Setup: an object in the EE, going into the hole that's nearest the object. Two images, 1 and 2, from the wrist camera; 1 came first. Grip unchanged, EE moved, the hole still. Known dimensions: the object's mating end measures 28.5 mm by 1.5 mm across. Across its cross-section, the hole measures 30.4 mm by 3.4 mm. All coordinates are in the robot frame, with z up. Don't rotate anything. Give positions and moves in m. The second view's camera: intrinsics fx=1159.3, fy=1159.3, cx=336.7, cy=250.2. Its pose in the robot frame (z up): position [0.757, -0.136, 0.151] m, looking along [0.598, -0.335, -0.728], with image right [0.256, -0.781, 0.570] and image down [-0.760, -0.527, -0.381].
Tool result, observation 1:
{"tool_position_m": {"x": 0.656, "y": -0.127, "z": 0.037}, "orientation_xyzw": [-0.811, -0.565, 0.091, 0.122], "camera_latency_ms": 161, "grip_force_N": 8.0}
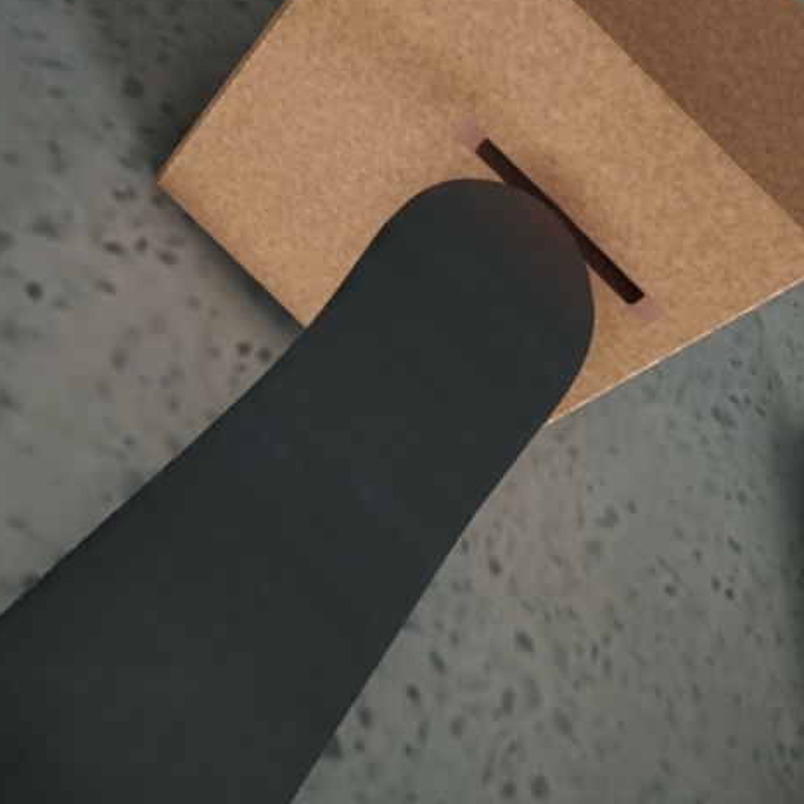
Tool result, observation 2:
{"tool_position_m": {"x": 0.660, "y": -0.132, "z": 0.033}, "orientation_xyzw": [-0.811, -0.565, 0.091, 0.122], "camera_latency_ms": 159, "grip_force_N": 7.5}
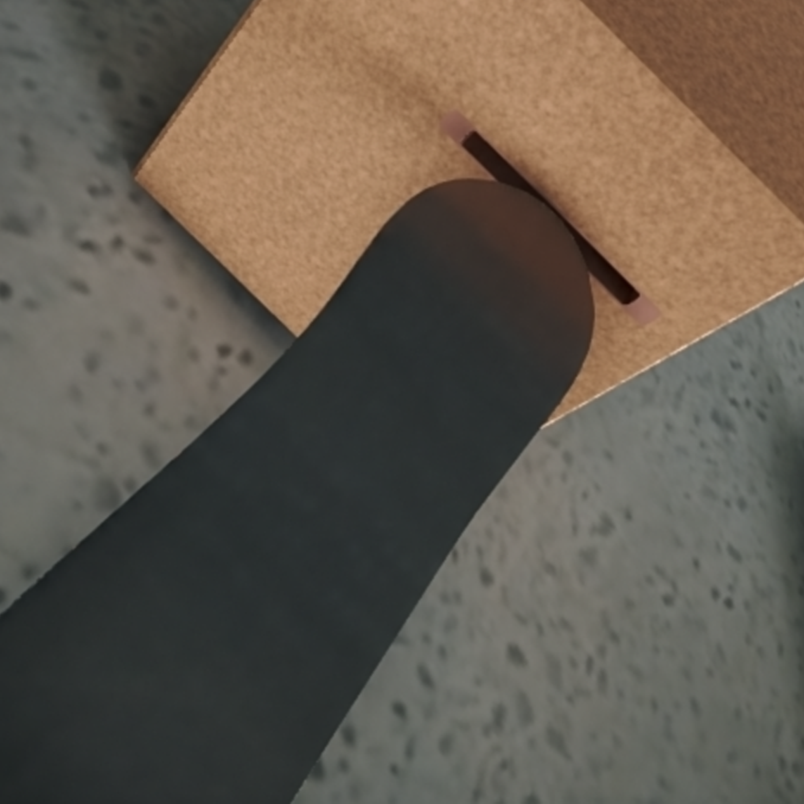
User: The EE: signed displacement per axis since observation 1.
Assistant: {"x": 0.004, "y": -0.005, "z": -0.004}
